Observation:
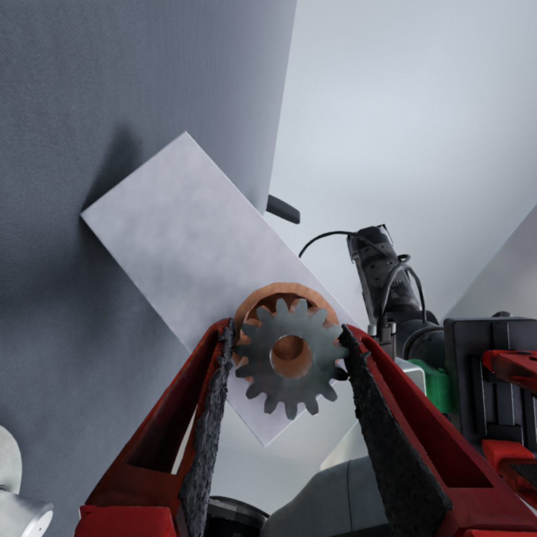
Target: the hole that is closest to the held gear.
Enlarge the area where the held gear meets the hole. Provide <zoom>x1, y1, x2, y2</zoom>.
<zoom>170, 240, 370, 440</zoom>
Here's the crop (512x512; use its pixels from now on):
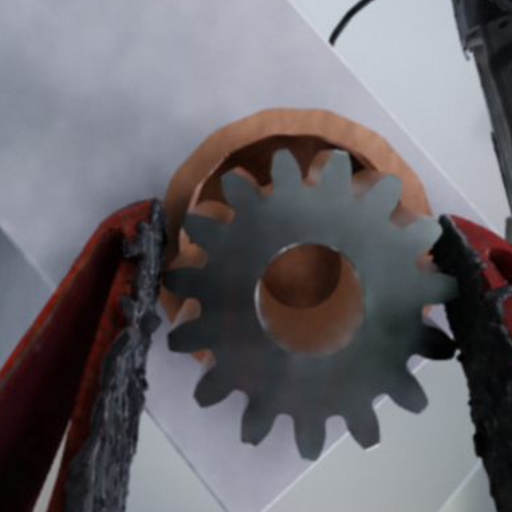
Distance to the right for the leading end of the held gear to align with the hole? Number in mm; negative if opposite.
-1
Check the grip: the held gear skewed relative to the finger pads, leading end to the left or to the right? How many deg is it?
right, 0.9°
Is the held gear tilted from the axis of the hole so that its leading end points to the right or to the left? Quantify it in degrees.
right, 0.4°
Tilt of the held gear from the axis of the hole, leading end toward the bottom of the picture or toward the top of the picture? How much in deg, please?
down, 1.5°
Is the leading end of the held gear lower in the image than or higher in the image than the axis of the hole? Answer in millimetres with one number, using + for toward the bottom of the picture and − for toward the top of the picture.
+2
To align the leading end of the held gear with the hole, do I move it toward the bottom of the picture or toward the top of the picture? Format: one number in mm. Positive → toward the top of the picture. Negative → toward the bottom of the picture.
+2
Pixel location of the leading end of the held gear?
(300, 265)
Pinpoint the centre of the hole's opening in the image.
(295, 250)
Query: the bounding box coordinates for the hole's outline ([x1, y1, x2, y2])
[179, 133, 411, 372]
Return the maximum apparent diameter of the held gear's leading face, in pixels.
239 px
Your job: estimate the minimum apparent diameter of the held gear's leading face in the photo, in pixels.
228 px
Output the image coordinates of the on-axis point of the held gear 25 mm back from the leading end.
(310, 298)
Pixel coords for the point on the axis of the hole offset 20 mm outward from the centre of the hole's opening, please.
(303, 275)
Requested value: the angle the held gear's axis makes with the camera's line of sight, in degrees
10.6°
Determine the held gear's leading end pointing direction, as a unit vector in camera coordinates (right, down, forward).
[0.02, 0.14, 0.99]
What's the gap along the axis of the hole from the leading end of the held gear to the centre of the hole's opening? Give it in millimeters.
Can't tell exactly when looking along the axis: roughly 0 to 4 mm. A side view would settle it.
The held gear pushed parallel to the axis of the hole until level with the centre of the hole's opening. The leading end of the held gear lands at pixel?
(299, 263)
